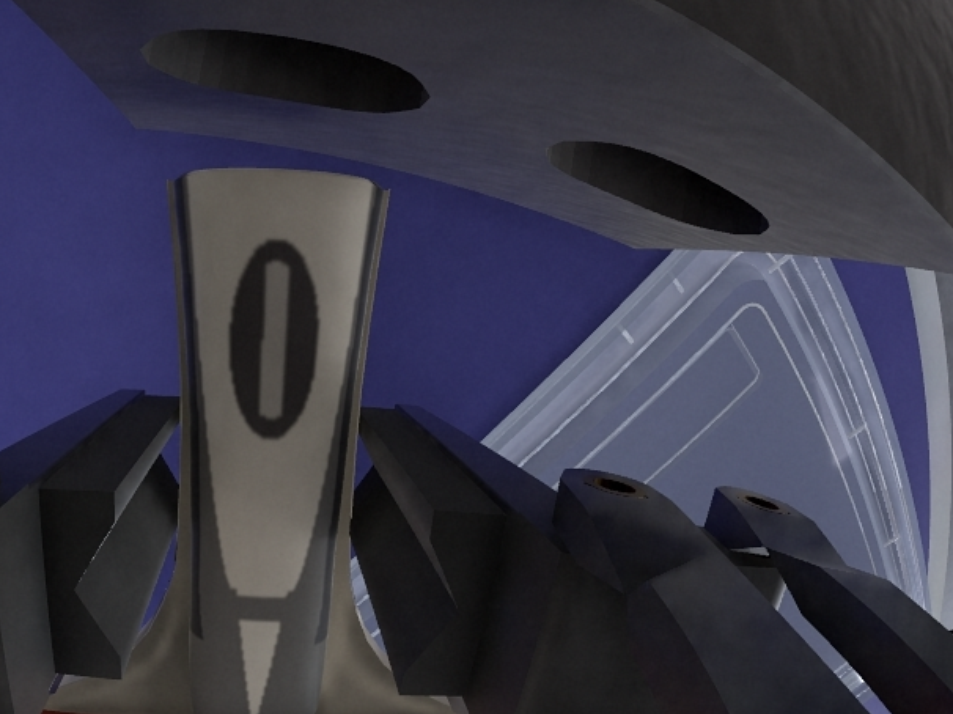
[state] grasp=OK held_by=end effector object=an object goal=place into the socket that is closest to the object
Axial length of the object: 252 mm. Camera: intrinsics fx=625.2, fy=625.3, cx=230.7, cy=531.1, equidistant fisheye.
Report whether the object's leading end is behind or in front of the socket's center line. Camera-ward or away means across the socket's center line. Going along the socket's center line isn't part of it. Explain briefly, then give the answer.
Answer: Leading end at [278, 182], socket at [285, 72]
Gap along the axis ≈ 13.8 mm
Pushed straight in, it lands at [292, 104]
Its miss has a component of 29.7 px away from the viewer
Scale that way ≈ 1.89 px/mm
Offset = 29.7 / 1.89 = 15.7 mm
Final answer: Behind
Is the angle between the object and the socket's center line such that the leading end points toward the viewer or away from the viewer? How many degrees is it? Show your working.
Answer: If it were straight, the object would be seen about 81° from end-on
It's seen about 79° from end-on
Its back end leans 81 - 79 = 2° toward the viewer, so its leading end points away from the viewer
Final answer: Away, 2 degrees
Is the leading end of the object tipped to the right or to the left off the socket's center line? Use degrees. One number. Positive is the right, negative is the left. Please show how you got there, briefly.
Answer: Leading end at [278, 182]
50 mm back along its center line: [266, 480]
If it were straight, that would be at [228, 473]
The difference has a component of 38.5 px to the right
At about 5.8 px/mm, that's 38.5 / 5.8 = 6.6 mm
Its back end leans asin(6.6 / 50) = 8° that way, so its leading end points to the left
Final answer: -8
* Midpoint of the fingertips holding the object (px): [267, 459]
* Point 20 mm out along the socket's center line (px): [261, 206]
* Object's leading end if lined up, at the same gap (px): [268, 163]
